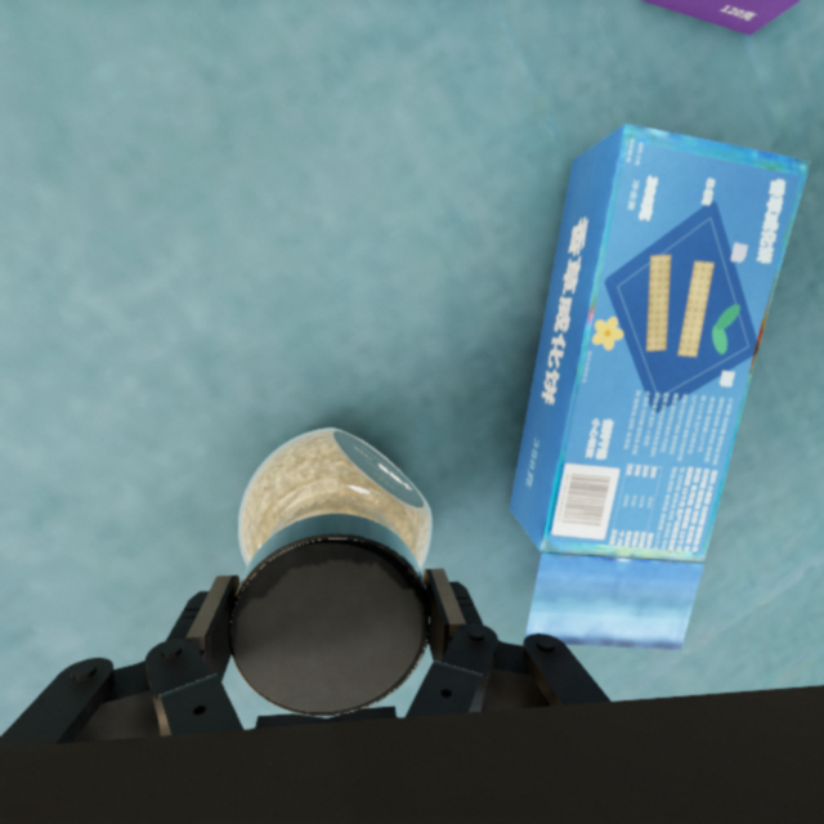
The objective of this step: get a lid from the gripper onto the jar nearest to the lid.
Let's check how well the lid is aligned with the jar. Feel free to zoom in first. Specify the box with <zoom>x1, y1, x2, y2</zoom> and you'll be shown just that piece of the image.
<zoom>150, 400, 520, 770</zoom>
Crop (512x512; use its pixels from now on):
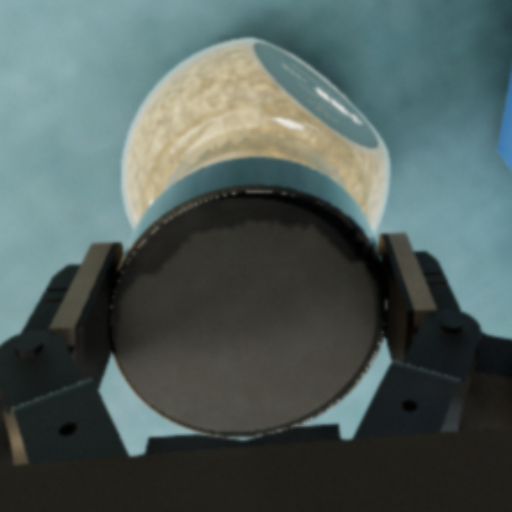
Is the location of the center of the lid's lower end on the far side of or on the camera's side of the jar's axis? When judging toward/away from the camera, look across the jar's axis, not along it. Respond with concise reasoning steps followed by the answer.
Leading end at [254, 274], jar at [254, 245]
Gap along the axis ≈ 25.0 mm
Pushed straight on, it lands at [257, 227]
Its miss has a component of 18.4 px towards the camera
Scale that way ≈ 3.07 px/mm
Offset = 18.4 / 3.07 = 6.0 mm
Final answer: camera's side
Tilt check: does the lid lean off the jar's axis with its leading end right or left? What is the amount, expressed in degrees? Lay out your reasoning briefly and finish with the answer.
Leading end at [254, 274]
10 mm back along its center line: [253, 296]
If it were straight, that would be at [252, 297]
The difference has a component of 0.6 px right
At about 4.06 px/mm, that's 0.6 / 4.06 = 0.1 mm
Its tail end leans asin(0.1 / 10) = 1° that way, so its leading end points left
Final answer: 1° left
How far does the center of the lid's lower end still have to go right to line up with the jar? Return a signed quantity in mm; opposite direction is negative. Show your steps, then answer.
Leading end at [254, 274], jar at [254, 245]
Gap along the axis ≈ 25.0 mm
Pushed straight on, it lands at [257, 227]
Its miss has a component of 1.8 px right
Scale that way ≈ 3.37 px/mm
Offset = 1.8 / 3.37 = 0.5 mm
Final answer: -0.5
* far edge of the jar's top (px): [247, 337]
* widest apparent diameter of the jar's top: 206 px
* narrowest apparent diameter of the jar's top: 184 px
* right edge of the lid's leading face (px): [378, 275]
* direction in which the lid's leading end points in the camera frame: [-0.13, -0.18, 0.97]
